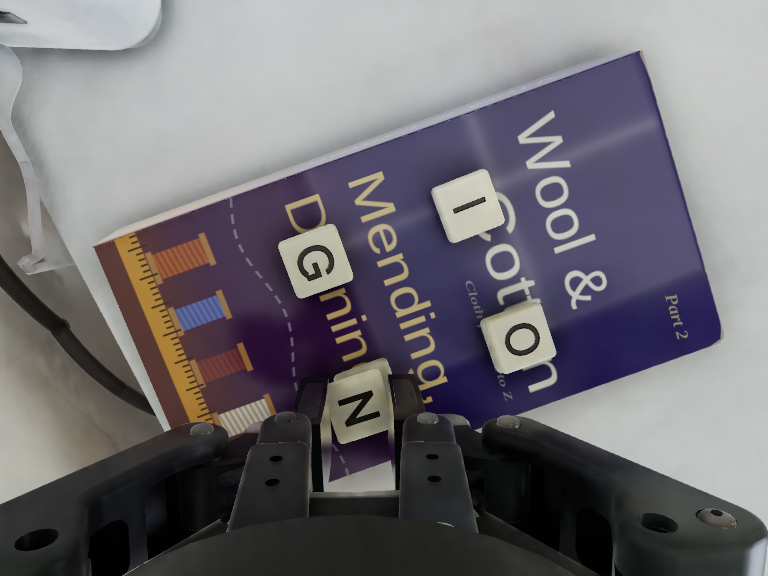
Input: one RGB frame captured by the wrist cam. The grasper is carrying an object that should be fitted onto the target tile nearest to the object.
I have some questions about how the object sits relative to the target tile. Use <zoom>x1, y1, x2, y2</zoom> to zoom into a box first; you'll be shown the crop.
<zoom>270, 320, 430, 480</zoom>
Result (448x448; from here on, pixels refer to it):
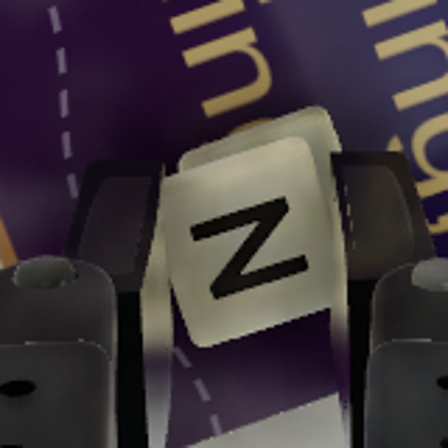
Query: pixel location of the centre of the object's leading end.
(249, 235)
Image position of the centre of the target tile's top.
(277, 211)
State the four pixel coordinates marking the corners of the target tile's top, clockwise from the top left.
(172, 165), (325, 108), (381, 255), (229, 311)
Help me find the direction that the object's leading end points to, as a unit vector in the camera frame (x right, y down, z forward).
[-0.04, -0.14, 0.99]
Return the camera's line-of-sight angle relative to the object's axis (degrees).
19.5
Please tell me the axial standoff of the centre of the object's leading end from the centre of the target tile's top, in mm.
10.0
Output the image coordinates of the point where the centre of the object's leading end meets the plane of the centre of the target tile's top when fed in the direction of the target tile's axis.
(249, 208)
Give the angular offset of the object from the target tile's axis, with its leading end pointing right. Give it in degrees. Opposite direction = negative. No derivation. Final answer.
0.0
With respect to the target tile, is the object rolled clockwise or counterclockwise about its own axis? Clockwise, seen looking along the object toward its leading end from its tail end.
Clockwise
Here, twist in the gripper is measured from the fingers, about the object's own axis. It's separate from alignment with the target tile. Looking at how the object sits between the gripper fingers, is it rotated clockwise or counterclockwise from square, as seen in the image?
Counterclockwise
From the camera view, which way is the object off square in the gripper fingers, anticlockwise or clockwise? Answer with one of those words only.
anticlockwise
